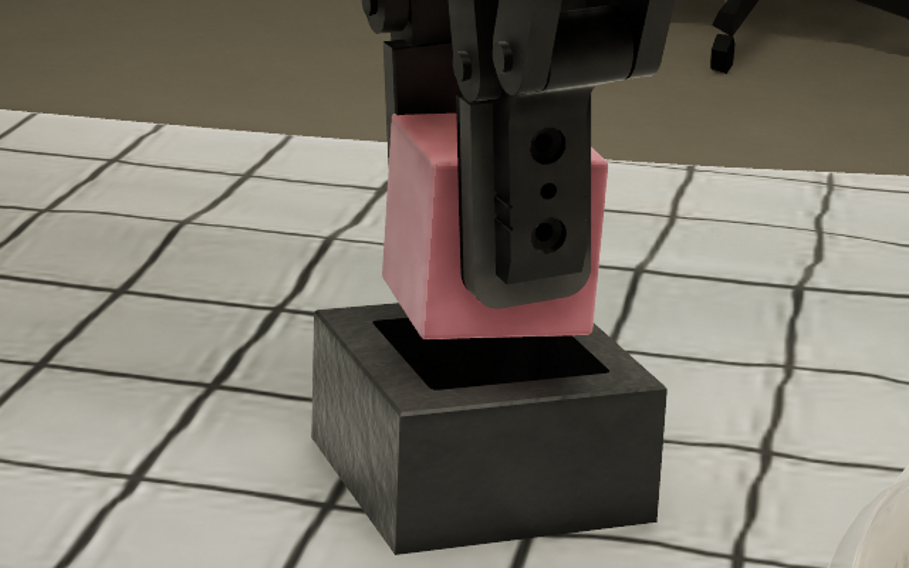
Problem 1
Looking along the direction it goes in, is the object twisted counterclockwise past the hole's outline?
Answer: No.

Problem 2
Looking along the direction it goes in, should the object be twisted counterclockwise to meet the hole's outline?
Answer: Yes.

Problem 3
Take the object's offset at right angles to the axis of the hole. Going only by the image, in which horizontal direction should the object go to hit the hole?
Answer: Rightward

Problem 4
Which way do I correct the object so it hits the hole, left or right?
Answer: right

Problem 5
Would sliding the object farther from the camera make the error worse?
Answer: No

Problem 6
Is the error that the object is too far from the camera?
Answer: No

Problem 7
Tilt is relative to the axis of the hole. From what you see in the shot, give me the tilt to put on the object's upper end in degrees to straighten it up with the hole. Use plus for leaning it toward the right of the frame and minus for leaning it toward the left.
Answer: -2°
